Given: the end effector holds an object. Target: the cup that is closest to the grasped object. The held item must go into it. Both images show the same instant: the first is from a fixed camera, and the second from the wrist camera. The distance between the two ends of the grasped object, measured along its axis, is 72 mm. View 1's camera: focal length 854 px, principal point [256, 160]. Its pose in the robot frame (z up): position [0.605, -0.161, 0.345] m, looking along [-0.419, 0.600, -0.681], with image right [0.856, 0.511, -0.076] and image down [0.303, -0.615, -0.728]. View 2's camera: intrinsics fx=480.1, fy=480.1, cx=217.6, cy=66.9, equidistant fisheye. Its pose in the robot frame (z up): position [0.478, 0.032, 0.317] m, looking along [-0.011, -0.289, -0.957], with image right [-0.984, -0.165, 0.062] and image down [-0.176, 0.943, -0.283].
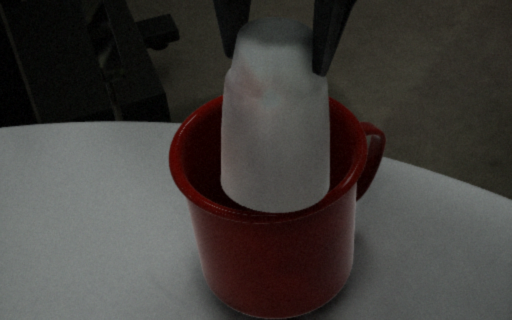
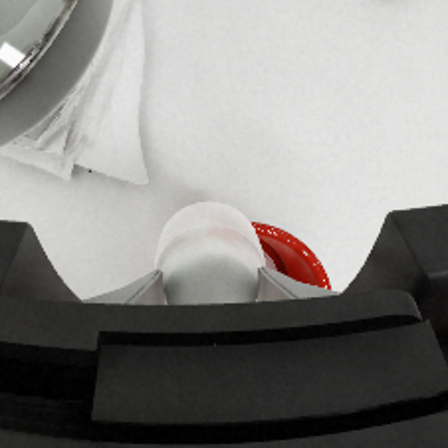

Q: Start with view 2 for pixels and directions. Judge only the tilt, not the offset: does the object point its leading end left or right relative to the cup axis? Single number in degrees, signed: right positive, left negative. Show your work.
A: Leading end at [208, 249]
50 mm back along its center line: [211, 290]
If it were straight, that would be at [214, 262]
The difference has a component of 3.1 px left
At about 2.85 px/mm, that's 3.1 / 2.85 = 1.1 mm
Its tail end leans asin(1.1 / 50) = 1° that way, so its leading end points right
So: +1

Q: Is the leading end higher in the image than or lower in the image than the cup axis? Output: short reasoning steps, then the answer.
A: Leading end at [208, 249], cup at [244, 313]
Gap along the axis ≈ 13.3 mm
Pushed straight in, it lands at [207, 246]
Its miss has a component of 66.9 px up in the image
Scale that way ≈ 1.99 px/mm
Offset = 66.9 / 1.99 = 33.6 mm
So: higher

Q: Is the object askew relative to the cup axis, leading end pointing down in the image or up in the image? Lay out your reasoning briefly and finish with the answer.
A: Leading end at [208, 249]
50 mm back along its center line: [211, 290]
If it were straight, that would be at [214, 262]
The difference has a component of 28.7 px down in the image
At about 2.73 px/mm, that's 28.7 / 2.73 = 10.5 mm
Its tail end leans asin(10.5 / 50) = 12° that way, so its leading end points up in the image
So: up

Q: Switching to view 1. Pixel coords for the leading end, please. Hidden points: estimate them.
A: [275, 182]

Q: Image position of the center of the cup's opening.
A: [266, 145]

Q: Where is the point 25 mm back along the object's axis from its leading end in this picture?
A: [277, 130]

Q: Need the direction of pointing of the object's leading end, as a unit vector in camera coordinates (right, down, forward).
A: [-0.02, 0.85, 0.53]

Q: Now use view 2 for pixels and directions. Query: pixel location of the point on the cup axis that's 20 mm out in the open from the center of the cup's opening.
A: [249, 322]

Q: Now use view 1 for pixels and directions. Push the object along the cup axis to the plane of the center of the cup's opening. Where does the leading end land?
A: [276, 204]

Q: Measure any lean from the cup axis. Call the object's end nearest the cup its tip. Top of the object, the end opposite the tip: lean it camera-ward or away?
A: Camera-ward

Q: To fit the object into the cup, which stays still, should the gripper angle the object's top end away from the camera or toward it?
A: Angle the top end 11 degrees toward the camera.

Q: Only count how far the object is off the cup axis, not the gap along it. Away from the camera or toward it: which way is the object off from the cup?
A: toward

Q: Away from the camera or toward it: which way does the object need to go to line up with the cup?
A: away
